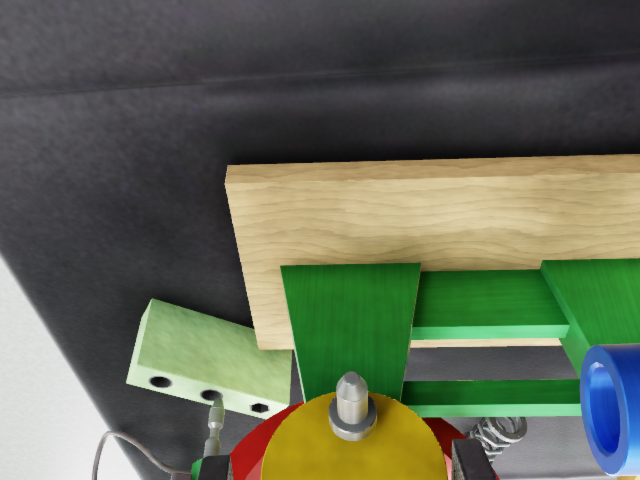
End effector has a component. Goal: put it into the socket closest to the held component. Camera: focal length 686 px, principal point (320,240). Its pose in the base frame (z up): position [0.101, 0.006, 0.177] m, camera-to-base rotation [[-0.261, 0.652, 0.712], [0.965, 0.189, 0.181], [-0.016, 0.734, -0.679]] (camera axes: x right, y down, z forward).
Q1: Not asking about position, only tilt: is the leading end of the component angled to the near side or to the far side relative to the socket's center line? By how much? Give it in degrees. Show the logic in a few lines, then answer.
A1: If it were straight, the component would be seen about 61° from end-on
It's seen about 61° from end-on
Its tail end leans 61 - 61 = 0°
Final answer: 0°
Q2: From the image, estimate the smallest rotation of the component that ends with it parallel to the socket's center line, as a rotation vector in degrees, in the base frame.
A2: [0, 0, 0]
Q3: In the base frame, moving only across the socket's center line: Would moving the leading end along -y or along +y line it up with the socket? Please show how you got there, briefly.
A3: Move right ≈ -3.3 mm, along [-0.08, 1.00, 0.00]
Move to the far side ≈ 0.7 mm, along [1.00, 0.08, 0.00]
y: -3.3 × 1.0 + 0.7 × 0.08 = -3.2 mm
Final answer: -y
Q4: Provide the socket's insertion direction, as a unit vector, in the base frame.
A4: [0.00, 0.00, -1.00]
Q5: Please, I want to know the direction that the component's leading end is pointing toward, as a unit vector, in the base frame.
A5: [-0.01, 0.00, -1.00]
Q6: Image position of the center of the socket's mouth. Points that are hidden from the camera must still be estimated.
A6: (211,395)
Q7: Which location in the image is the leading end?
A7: (218,399)
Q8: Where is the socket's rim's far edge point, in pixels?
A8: (210,400)
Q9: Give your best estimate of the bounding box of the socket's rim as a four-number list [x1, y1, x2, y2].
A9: [201, 390, 221, 400]
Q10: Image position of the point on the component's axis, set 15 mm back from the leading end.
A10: (214,433)
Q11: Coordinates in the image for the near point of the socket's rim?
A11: (212,390)
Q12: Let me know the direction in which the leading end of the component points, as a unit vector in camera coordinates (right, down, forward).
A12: [0.02, -0.74, 0.67]
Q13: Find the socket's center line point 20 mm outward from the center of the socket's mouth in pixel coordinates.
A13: (205,440)
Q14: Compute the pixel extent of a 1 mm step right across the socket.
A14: 2.4
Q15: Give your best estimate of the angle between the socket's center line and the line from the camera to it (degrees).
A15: 61
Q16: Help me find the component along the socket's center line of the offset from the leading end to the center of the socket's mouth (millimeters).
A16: 1.8
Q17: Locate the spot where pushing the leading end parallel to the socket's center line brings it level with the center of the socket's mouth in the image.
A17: (219,395)
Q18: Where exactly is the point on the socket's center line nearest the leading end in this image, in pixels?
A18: (210,399)
